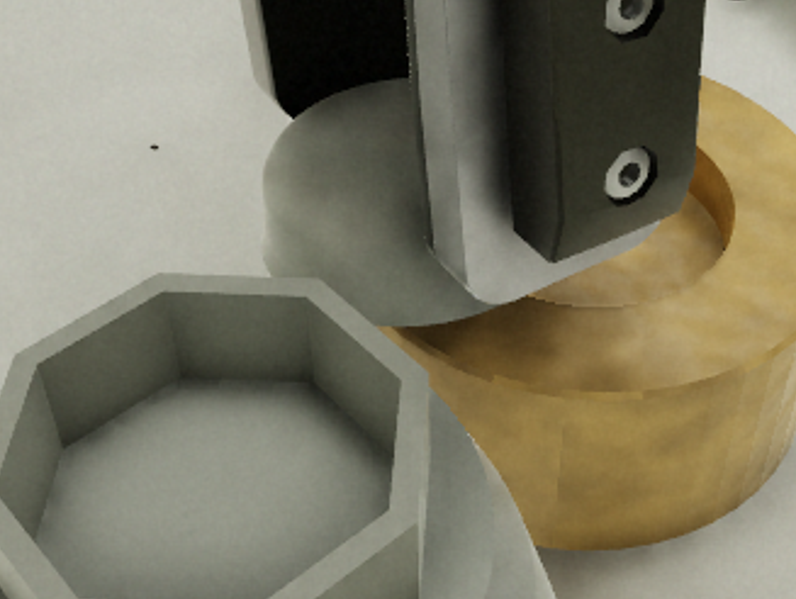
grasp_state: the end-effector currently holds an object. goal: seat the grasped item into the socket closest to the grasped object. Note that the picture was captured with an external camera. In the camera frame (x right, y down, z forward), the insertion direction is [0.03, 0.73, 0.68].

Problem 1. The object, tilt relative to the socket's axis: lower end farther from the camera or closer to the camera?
Closer
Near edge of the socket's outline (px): x=587, y=306
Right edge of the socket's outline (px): x=734, y=204
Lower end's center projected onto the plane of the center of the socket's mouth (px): x=412, y=260
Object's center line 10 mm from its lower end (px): x=404, y=142
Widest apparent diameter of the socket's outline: 298 px
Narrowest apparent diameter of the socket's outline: 198 px
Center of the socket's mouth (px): x=584, y=199

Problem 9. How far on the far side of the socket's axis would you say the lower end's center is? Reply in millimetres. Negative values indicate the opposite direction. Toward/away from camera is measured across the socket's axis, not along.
-10.2

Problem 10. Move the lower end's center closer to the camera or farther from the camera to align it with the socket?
Farther
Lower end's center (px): x=411, y=228
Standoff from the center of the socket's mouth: 4.5 mm
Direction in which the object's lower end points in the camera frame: [0.08, 0.81, 0.58]
